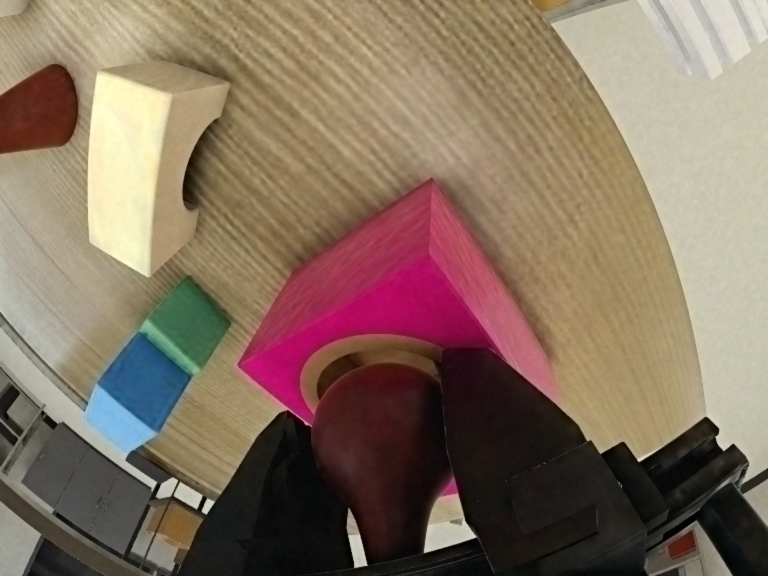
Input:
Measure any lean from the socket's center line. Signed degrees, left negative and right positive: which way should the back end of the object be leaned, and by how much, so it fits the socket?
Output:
-8°

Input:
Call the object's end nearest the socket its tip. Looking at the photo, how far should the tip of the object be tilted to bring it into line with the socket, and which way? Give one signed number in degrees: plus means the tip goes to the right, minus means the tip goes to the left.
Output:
8°

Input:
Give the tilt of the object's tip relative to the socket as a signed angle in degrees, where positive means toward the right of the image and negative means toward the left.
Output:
-8°

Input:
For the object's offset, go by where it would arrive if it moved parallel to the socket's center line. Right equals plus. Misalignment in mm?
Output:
-0.8 mm

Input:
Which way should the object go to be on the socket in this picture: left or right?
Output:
right

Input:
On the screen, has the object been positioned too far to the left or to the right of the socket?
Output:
It has been positioned too far to the left.

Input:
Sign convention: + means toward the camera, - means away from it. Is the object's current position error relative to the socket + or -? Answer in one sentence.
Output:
The error is +.

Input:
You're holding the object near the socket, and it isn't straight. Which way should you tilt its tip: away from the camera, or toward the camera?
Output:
toward

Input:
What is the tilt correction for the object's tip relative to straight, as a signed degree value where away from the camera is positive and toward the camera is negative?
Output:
-12°

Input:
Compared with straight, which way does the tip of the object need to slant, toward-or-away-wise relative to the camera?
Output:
Toward the camera
